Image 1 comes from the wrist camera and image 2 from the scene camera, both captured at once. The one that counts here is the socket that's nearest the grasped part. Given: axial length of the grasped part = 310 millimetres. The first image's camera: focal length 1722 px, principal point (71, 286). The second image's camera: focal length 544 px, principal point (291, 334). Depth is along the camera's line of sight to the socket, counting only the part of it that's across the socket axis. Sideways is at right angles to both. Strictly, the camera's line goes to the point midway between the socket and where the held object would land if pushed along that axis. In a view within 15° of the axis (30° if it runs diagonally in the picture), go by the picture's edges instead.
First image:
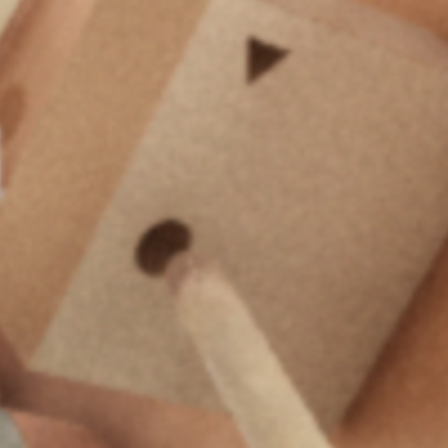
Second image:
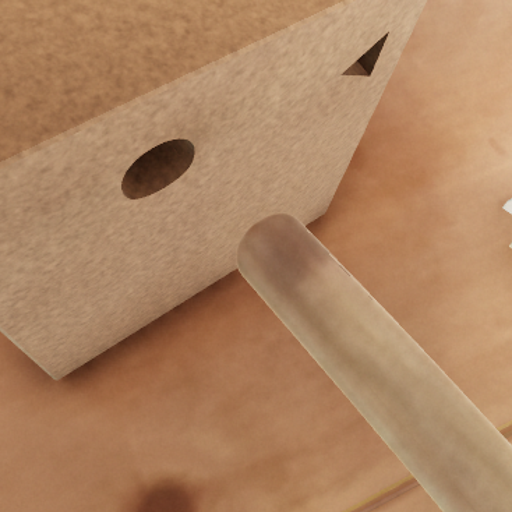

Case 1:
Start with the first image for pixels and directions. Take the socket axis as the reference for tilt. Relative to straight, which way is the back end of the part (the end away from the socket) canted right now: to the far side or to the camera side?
Camera side

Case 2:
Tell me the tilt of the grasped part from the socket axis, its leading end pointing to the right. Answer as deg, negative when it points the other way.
5

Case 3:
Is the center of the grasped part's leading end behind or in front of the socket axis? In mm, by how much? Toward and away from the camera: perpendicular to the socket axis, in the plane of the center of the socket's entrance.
in front, 7 mm

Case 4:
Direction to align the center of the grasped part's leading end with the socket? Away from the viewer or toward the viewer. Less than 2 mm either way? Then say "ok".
away
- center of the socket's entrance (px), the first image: (164, 248)
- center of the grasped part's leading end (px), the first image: (187, 270)
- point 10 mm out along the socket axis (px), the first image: (183, 271)
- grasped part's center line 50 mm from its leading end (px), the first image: (258, 395)
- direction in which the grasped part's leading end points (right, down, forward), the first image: [-0.19, -0.45, 0.87]
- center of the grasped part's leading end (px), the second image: (257, 233)
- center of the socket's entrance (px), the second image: (159, 170)
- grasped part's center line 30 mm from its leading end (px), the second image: (395, 386)
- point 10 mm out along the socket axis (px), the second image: (195, 217)
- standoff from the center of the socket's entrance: 20 mm
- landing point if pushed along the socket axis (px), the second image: (180, 134)
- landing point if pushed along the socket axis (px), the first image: (149, 224)
